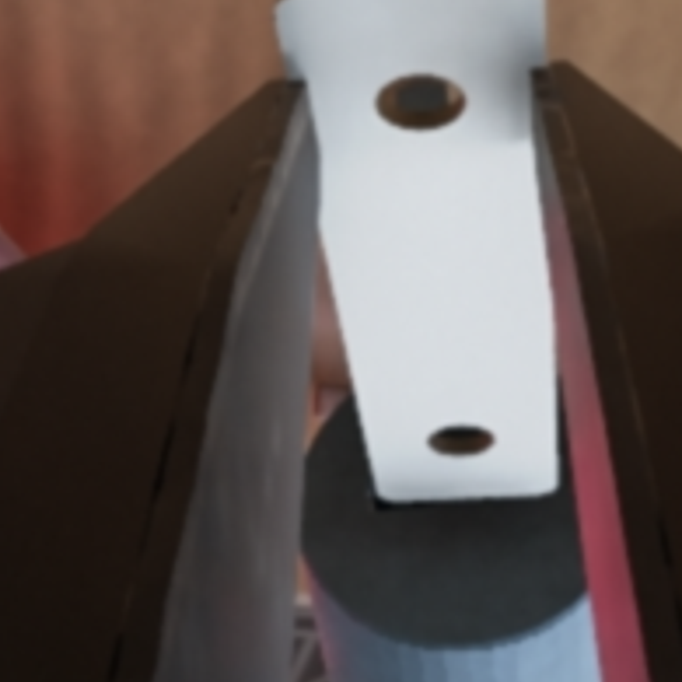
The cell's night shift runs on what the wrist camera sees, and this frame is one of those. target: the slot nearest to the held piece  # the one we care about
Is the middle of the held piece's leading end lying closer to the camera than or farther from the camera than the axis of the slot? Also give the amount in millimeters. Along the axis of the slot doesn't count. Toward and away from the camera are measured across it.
closer, 6.1 mm
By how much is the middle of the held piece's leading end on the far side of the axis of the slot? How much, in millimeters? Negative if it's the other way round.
-6.1
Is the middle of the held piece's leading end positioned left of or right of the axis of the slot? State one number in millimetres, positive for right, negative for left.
0.4
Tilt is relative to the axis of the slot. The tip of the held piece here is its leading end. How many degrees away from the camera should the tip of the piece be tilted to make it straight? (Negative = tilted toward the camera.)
-10.5°
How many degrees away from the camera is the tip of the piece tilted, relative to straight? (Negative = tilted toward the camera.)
10.5°
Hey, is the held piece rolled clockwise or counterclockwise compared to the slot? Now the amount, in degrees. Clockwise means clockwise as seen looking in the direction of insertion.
clockwise, 4.0 degrees
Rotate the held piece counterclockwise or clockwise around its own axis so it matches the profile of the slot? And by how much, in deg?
counterclockwise, 4.0 degrees
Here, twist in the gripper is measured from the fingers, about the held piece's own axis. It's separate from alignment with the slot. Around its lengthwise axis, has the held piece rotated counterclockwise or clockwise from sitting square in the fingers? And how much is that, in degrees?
clockwise, 1.2 degrees
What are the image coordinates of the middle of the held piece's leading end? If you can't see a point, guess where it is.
(467,489)
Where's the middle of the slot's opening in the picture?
(462,484)
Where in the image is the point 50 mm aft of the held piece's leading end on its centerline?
(427,158)
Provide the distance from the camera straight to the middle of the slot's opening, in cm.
15.6 cm
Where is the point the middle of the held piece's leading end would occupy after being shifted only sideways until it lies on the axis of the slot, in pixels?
(456,432)
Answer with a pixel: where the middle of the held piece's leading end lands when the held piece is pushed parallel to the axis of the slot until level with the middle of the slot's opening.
(473,540)
